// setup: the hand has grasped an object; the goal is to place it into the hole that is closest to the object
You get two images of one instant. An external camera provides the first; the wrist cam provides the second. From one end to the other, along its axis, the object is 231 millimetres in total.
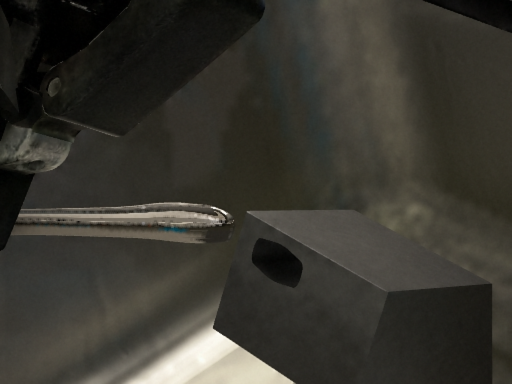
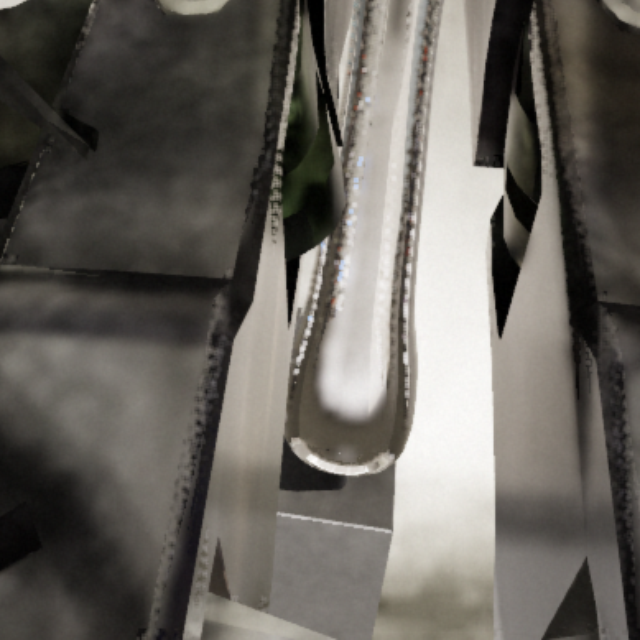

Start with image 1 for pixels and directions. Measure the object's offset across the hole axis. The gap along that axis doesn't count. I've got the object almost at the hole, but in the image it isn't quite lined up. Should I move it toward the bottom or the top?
bottom
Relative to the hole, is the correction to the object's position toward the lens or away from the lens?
Toward the lens
